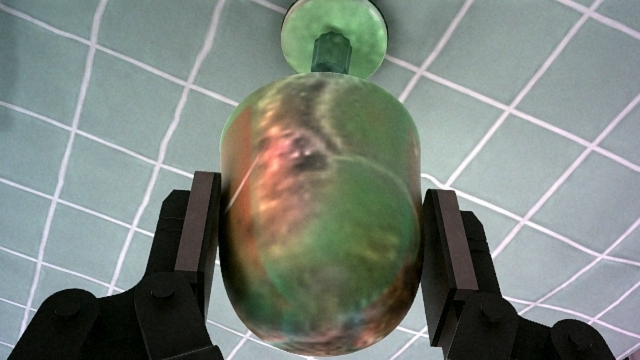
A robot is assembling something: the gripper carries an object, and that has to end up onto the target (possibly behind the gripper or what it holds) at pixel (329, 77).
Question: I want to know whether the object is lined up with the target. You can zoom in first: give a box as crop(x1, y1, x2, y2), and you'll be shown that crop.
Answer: crop(130, 0, 470, 340)
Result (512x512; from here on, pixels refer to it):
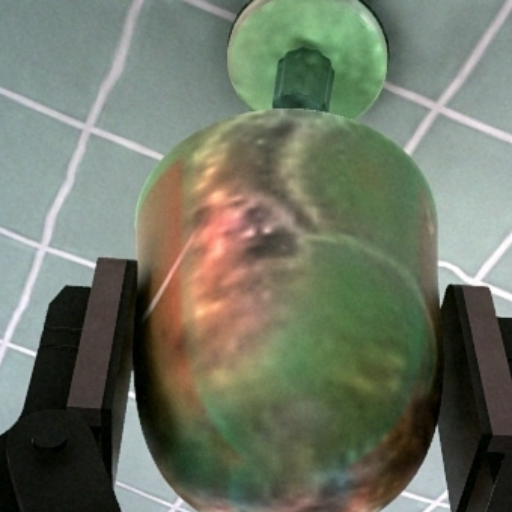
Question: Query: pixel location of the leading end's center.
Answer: (286, 230)
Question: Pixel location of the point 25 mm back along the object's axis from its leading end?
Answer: (287, 319)
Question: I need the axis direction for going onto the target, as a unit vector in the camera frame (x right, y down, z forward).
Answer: [0.09, -0.66, 0.75]
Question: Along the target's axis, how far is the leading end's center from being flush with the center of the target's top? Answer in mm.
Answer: 36.1 mm
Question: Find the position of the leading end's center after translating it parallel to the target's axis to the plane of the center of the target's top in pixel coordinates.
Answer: (300, 130)
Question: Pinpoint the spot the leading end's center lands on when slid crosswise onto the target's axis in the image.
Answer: (285, 217)
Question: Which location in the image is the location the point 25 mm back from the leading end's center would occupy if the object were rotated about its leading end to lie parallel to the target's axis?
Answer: (274, 316)
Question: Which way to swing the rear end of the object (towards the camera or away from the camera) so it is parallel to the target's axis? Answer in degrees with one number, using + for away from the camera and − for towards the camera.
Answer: -1
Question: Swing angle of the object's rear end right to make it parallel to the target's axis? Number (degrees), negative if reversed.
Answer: -5
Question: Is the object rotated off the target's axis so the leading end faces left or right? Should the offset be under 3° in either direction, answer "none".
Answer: left
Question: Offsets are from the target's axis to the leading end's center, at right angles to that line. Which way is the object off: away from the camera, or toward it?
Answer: away
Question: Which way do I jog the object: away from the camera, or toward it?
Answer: toward
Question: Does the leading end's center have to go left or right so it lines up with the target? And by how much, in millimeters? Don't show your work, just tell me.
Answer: 0.5 mm left
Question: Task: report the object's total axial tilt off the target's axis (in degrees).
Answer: 5
